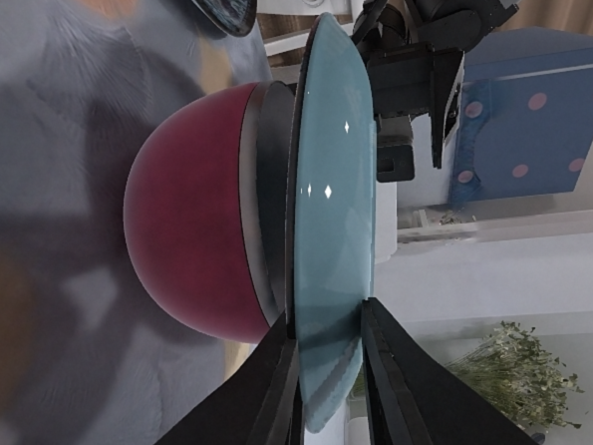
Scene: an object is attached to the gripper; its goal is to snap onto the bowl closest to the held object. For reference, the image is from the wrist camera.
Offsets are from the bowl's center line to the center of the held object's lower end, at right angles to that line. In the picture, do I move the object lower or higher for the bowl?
Move it higher in the picture.
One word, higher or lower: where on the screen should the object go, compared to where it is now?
higher
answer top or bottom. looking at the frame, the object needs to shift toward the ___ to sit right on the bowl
top
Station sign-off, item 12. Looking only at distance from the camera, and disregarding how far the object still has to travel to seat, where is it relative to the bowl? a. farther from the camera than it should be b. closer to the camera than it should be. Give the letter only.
a
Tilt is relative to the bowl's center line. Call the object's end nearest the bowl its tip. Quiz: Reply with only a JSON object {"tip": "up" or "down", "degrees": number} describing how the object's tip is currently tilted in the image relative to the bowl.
{"tip": "up", "degrees": 7}
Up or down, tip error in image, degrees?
Up 7°
